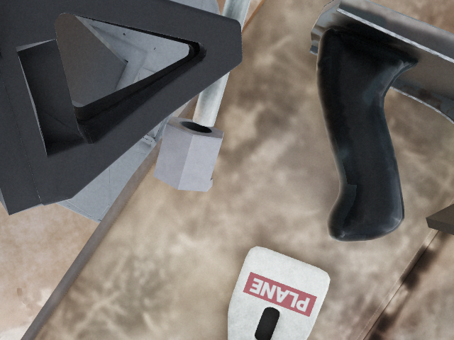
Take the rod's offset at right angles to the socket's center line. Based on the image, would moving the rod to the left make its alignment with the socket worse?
No
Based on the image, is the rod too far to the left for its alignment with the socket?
No
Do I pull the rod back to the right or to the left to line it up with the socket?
left
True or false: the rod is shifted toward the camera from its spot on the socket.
True
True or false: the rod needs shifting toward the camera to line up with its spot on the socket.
False
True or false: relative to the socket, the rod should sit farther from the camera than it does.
True
